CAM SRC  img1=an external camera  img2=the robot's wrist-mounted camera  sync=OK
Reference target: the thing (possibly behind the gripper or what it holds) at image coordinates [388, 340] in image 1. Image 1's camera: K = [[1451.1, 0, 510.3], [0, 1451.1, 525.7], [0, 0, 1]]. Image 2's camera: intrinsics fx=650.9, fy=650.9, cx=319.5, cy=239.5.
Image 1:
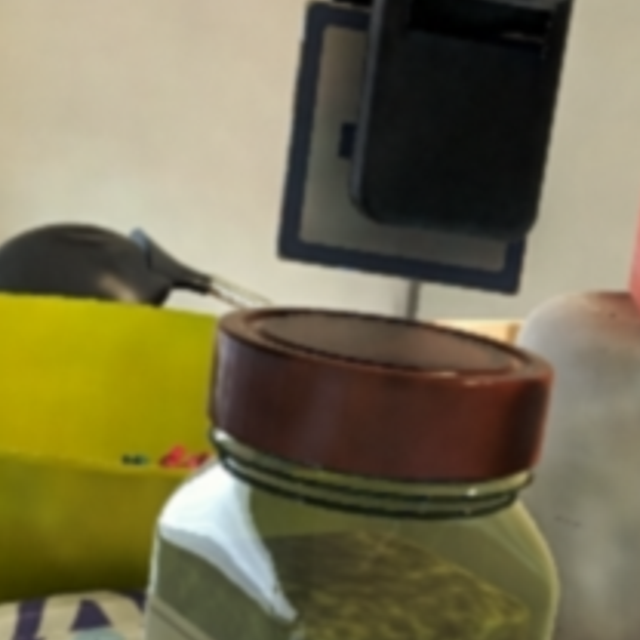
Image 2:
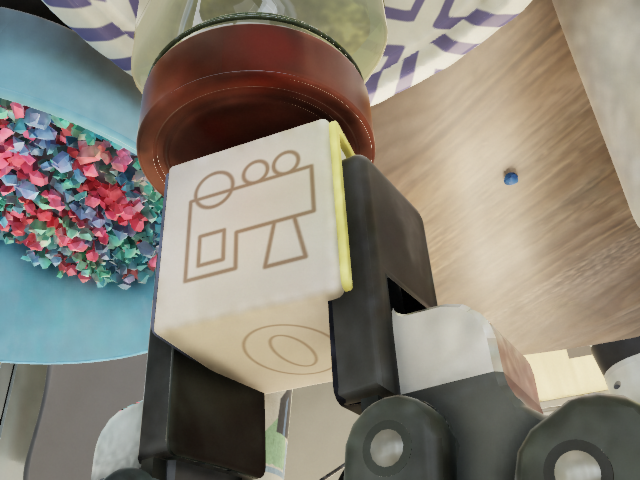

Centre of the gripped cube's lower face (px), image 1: (396, 265)
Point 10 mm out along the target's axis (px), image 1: (398, 262)
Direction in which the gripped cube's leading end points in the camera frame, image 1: [-0.16, 0.95, 0.27]
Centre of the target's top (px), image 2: (257, 162)
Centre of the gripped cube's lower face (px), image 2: (285, 192)
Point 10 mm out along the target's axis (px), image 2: (256, 206)
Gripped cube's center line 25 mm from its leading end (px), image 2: (289, 322)
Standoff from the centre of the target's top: 9 mm
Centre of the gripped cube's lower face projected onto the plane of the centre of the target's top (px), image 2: (285, 154)
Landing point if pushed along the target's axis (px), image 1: (387, 332)
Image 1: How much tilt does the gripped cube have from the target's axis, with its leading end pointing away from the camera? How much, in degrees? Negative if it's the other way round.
-1
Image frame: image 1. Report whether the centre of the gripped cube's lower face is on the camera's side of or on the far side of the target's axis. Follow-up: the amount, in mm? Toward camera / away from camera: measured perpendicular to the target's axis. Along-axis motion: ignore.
Far side, 6 mm
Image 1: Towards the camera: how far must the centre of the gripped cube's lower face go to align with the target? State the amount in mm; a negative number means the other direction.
6
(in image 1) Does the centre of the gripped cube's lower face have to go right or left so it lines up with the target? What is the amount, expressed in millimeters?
0 mm
